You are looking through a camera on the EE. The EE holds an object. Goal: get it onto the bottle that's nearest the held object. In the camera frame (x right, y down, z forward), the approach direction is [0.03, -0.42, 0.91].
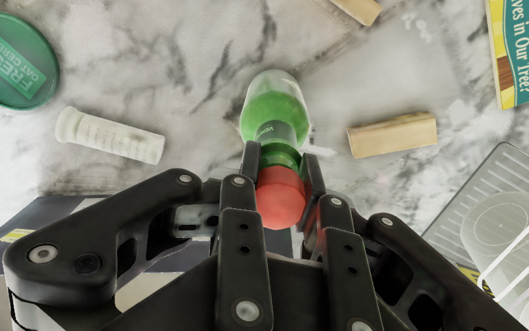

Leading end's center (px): (276, 189)
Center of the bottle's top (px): (276, 183)
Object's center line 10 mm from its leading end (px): (277, 201)
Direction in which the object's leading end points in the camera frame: [0.01, -0.45, 0.89]
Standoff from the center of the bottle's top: 4.3 mm
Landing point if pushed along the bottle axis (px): (276, 184)
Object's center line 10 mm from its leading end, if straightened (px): (276, 200)
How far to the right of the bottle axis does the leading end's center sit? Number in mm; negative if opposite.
0.2
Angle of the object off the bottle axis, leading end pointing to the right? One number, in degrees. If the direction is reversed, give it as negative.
-1
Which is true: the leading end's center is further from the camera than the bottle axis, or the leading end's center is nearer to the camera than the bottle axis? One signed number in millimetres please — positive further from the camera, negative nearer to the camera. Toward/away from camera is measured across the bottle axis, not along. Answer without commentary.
0.4
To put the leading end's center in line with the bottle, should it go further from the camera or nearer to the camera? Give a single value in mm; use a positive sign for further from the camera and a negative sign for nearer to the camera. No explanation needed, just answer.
-0.4
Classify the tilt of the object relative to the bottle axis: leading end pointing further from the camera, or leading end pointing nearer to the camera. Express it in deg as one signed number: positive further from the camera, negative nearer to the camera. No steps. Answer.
-2
